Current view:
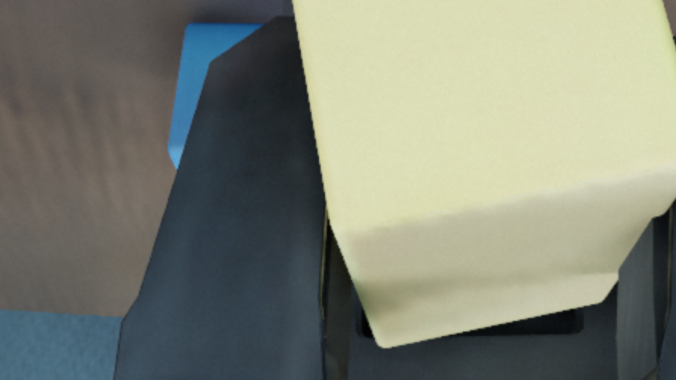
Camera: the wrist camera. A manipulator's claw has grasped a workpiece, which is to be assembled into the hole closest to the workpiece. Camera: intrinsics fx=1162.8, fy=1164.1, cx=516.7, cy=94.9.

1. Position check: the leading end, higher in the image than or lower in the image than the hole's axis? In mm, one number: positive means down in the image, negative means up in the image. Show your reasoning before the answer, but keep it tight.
Leading end at (470, 214), hole at (468, 221)
Gap along the axis ≈ 5.3 mm
Pushed straight in, it lands at (469, 218)
Its miss has a component of 2.8 px up in the image
Scale that way ≈ 7.55 px/mm
Offset = 2.8 / 7.55 = 0.4 mm
Final answer: -0.4
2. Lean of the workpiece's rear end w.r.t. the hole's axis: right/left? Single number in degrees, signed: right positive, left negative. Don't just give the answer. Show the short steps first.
Leading end at (470, 214)
50 mm back along its center line: (481, 73)
If it were straight, that would be at (477, 153)
The difference has a component of 3.5 px right
At about 11.47 px/mm, that's 3.5 / 11.47 = 0.3 mm
Its rear end leans asin(0.3 / 50) = 0° that way
Final answer: 0
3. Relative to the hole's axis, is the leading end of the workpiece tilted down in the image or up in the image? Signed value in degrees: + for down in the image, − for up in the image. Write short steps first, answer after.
Leading end at (470, 214)
50 mm back along its center line: (481, 73)
If it were straight, that would be at (477, 153)
The difference has a component of 81.4 px up in the image
At about 11.28 px/mm, that's 81.4 / 11.28 = 7.2 mm
Its rear end leans asin(7.2 / 50) = 8° that way, so its leading end points down in the image
Final answer: 8
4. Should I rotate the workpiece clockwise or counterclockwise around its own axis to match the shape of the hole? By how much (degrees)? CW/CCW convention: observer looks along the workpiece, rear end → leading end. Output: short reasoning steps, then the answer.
Across its leading end, its midline runs from (357, 236) to (580, 192)
Matched to the hole, that would run from (355, 215) to (582, 212)
So it's rolled about 11° counterclockwise
Final answer: clockwise, 11 degrees
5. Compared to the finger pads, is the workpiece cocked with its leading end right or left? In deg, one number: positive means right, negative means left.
0
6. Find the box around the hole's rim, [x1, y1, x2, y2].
[355, 109, 584, 338]
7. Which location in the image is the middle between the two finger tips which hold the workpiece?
(491, 99)
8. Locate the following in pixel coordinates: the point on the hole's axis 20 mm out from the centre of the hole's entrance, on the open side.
(470, 204)
